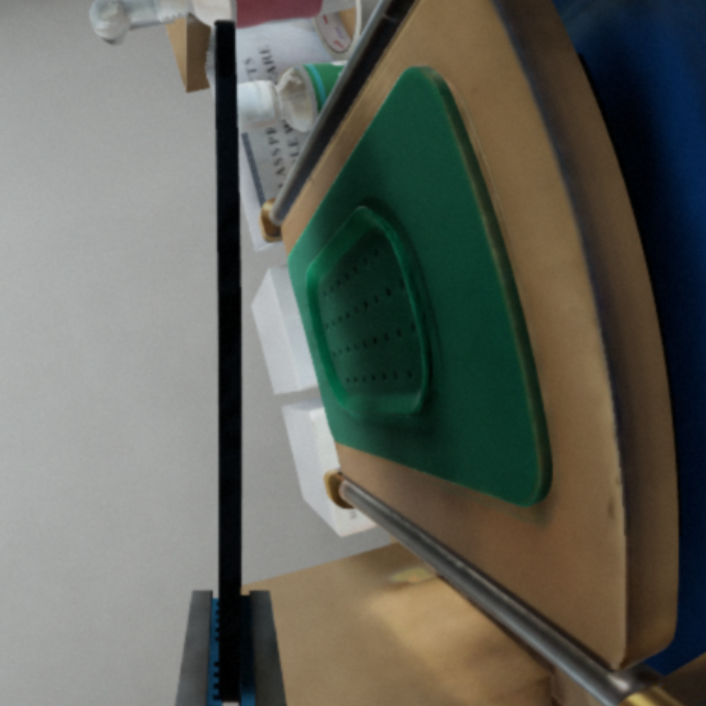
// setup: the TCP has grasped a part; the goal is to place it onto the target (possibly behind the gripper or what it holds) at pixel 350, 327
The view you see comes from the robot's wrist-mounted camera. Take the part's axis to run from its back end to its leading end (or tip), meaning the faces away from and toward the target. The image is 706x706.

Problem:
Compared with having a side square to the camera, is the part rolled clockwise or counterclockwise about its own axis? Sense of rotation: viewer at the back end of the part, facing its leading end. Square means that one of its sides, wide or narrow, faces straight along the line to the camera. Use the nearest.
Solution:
Counterclockwise
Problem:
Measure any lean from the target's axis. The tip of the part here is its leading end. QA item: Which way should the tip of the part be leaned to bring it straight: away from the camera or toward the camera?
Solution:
The tip should be leaned 3° away from the camera.
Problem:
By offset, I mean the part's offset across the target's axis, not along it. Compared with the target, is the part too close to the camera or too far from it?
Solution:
Too close
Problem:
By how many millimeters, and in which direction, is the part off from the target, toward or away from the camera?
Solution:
15.4 mm toward the camera
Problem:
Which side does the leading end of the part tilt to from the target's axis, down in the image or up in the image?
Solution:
Down
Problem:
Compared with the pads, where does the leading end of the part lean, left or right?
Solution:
Right
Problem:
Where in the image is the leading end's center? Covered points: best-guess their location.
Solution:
[238, 357]
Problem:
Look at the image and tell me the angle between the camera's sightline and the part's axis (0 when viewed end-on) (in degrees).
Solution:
89
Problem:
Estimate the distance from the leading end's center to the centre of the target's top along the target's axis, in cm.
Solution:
3.61
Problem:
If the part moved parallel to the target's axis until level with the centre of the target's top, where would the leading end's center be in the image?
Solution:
[365, 326]
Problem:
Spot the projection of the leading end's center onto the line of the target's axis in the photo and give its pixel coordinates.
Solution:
[233, 355]
